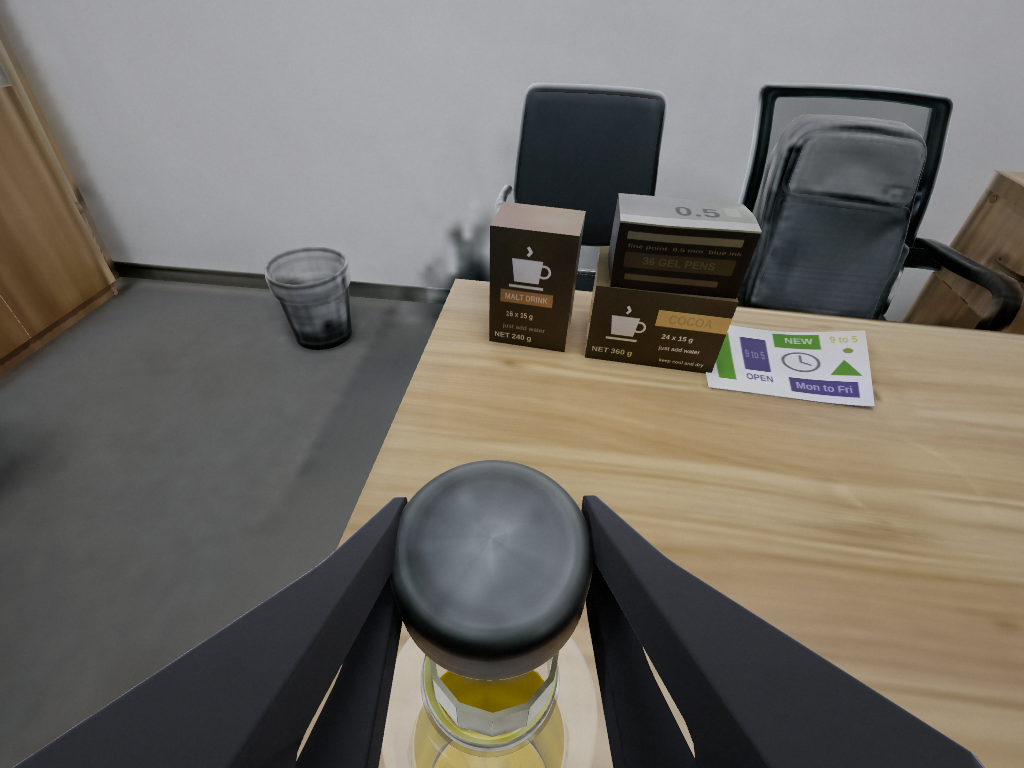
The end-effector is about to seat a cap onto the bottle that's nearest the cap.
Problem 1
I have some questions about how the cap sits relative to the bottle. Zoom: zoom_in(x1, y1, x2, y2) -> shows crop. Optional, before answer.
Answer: zoom_in(250, 348, 670, 768)
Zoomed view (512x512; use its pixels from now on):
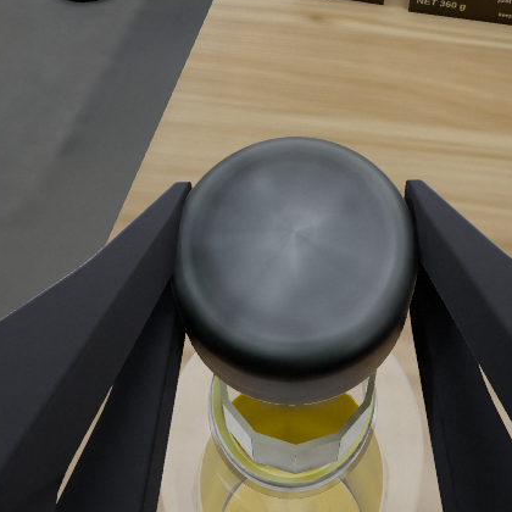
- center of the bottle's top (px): [297, 358]
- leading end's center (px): [295, 277]
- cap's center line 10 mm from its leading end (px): [294, 253]
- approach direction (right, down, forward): [-0.04, 0.76, 0.65]
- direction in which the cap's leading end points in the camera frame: [-0.02, 0.69, 0.73]

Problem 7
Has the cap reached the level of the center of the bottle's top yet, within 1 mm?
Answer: no
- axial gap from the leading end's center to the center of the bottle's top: 35.6 mm
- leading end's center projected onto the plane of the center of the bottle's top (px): [293, 359]

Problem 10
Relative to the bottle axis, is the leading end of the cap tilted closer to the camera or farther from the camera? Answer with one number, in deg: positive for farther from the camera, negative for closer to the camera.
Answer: 5.8

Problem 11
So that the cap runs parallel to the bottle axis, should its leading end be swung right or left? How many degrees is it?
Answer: 1.2° left

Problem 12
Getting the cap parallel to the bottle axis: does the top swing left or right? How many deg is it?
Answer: 1.2° right
